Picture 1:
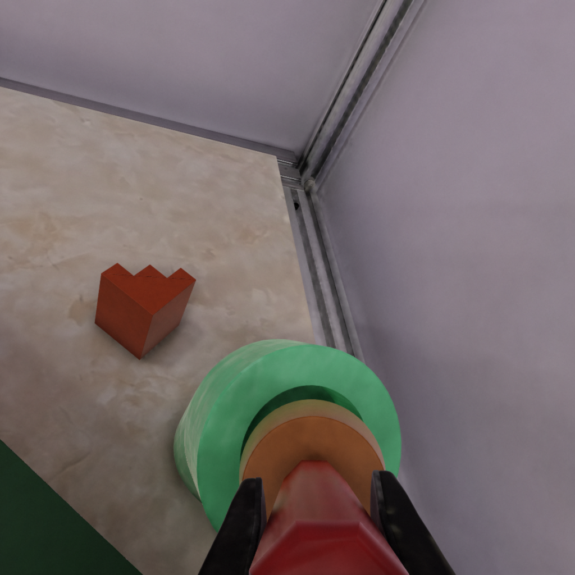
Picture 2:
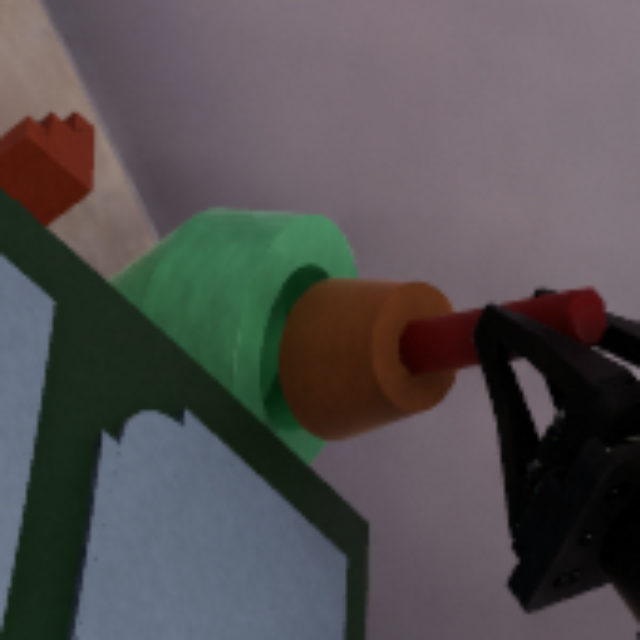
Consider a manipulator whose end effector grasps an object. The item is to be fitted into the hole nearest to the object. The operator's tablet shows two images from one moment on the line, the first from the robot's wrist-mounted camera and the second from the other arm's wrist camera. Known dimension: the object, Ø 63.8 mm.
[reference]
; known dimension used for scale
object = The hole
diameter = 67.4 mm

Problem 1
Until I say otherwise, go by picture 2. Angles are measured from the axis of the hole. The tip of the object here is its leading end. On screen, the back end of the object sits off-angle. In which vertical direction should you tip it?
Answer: Down

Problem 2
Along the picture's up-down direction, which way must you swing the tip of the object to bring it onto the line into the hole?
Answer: Upward

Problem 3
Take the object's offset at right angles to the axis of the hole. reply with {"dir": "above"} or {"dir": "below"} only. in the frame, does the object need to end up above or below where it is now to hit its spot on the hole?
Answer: {"dir": "above"}

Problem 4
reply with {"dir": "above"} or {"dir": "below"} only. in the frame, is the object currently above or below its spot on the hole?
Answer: {"dir": "below"}

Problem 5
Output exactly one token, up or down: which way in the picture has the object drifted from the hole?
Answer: down

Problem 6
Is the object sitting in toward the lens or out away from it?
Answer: in

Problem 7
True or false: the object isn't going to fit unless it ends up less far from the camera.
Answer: False

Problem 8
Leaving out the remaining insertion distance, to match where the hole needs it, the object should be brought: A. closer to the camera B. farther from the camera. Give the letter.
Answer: B

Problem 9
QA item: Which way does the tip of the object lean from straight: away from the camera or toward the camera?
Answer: The tip leans 24° away from the camera.

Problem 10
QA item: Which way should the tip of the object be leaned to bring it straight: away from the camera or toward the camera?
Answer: The tip should be leaned 24° toward the camera.

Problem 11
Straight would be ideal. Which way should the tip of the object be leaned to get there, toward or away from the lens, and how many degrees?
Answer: Toward the lens, 24°
